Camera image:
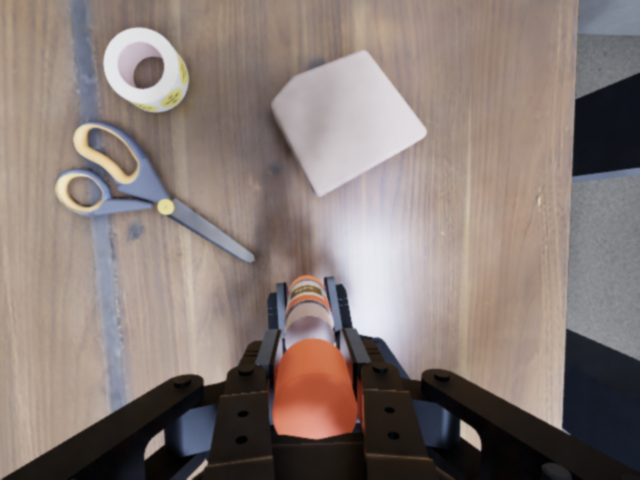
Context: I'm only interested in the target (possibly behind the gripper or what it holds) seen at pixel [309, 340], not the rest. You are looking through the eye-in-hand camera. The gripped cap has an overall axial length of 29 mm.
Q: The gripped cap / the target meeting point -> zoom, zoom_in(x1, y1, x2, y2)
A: zoom_in(250, 290, 390, 430)
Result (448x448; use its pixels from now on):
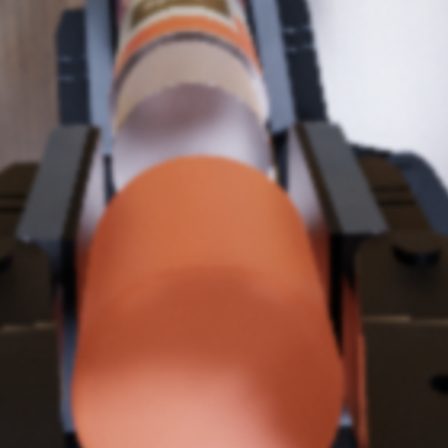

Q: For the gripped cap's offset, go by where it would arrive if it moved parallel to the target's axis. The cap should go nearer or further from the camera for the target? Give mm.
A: Nearer, 1.7 mm.
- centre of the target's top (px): (191, 161)
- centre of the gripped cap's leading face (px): (200, 261)
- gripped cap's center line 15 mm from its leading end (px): (204, 326)
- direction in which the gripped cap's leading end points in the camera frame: [-0.05, -0.08, 1.00]
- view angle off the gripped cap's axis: 26 deg
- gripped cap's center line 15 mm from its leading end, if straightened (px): (204, 325)
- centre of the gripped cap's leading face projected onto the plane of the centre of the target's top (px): (194, 172)
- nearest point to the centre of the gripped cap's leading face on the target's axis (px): (196, 248)
